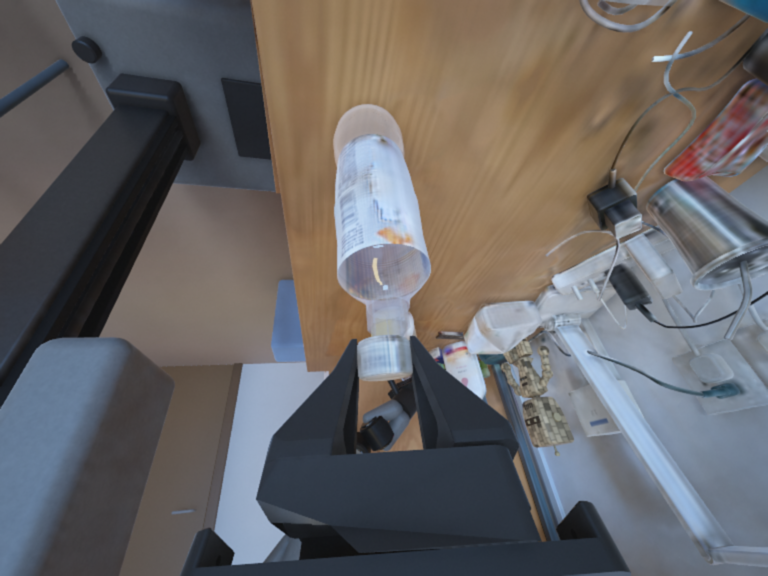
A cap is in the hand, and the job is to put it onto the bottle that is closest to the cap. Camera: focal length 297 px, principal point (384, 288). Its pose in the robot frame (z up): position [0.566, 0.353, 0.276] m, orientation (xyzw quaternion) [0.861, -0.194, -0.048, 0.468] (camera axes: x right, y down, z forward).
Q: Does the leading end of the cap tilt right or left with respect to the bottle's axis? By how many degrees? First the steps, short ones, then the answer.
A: Leading end at (382, 341)
10 mm back along its center line: (384, 359)
If it were straight, that would be at (384, 358)
The difference has a component of 0.4 px left
At about 1.88 px/mm, that's 0.4 / 1.88 = 0.2 mm
Its rear end leans asin(0.2 / 10) = 1° that way, so its leading end points right
Answer: 1° right

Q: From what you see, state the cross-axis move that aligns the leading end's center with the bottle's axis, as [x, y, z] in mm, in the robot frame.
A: [4.2, -0.9, 0.0]

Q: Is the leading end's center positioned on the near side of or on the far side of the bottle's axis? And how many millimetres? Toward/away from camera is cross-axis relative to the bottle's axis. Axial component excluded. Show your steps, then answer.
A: Leading end at (382, 341), bottle at (389, 329)
Gap along the axis ≈ 6.6 mm
Pushed straight on, it lands at (381, 330)
Its miss has a component of 0.4 px to the far side
Scale that way ≈ 0.79 px/mm
Offset = 0.4 / 0.79 = 0.5 mm
Answer: 0.5 mm to the far side

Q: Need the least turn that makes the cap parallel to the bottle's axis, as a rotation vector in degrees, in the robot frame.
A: [-9, 4, 0]

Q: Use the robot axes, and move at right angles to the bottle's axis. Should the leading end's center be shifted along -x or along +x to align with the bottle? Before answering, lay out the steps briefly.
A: Move right ≈ 4.2 mm, along [0.94, -0.33, 0.00]
Move to the far side ≈ -0.5 mm, along [-0.33, -0.94, 0.00]
x: 4.2 × 0.94 + -0.5 × -0.33 = 4.1 mm
Answer: +x

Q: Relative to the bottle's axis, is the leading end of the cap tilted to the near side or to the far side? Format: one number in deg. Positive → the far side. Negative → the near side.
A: -10

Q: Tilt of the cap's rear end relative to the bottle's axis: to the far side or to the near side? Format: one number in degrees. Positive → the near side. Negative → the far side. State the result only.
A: -10

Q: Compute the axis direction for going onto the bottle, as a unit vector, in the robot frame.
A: [0.00, 0.00, -1.00]

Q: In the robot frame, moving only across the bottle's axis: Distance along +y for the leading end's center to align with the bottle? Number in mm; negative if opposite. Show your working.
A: Move right ≈ 4.2 mm, along [0.94, -0.33, 0.00]
Move to the far side ≈ -0.5 mm, along [-0.33, -0.94, 0.00]
y: 4.2 × -0.33 + -0.5 × -0.94 = -0.9 mm
Answer: -0.9

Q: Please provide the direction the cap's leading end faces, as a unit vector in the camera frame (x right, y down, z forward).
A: [-0.09, -0.91, 0.41]

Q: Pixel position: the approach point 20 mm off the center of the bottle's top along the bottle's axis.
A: (393, 363)

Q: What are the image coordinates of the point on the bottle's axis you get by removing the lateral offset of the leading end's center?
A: (390, 339)

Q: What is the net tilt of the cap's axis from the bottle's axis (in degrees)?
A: 10
